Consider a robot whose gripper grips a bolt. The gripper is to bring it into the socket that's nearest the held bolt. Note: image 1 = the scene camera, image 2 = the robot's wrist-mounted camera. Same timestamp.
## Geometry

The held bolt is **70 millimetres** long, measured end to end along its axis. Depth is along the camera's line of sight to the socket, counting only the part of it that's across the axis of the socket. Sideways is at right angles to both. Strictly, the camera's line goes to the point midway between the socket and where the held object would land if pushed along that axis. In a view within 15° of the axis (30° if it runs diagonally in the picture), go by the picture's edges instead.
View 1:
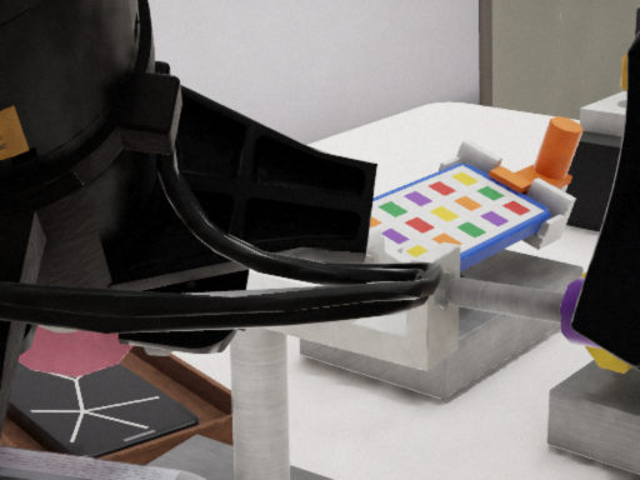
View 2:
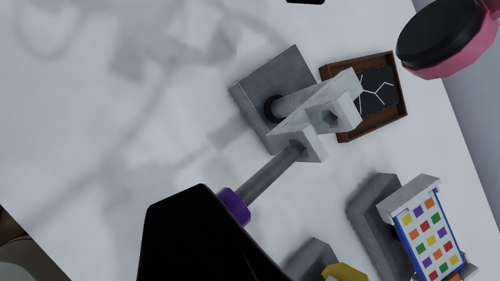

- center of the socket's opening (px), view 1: (444, 288)
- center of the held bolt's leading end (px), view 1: (449, 290)
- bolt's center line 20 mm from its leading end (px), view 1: (513, 300)
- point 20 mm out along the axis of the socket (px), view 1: (509, 302)
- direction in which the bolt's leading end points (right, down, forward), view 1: [-0.78, -0.11, 0.61]
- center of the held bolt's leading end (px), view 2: (295, 149)
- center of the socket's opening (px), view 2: (298, 147)
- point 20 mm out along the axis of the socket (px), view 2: (269, 174)
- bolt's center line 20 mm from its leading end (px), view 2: (267, 175)
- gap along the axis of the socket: 0.2 cm
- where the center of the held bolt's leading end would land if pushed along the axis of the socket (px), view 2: (297, 147)
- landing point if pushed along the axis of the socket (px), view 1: (444, 289)
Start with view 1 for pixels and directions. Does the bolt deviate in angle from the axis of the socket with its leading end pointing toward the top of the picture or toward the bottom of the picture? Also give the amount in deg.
3° down
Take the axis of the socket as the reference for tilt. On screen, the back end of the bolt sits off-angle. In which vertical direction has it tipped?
Up
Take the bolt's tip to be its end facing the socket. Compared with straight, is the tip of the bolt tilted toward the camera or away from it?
The tip is tilted 5° away from the camera.
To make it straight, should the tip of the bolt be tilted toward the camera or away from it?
The tip should be tilted 5° toward the camera.
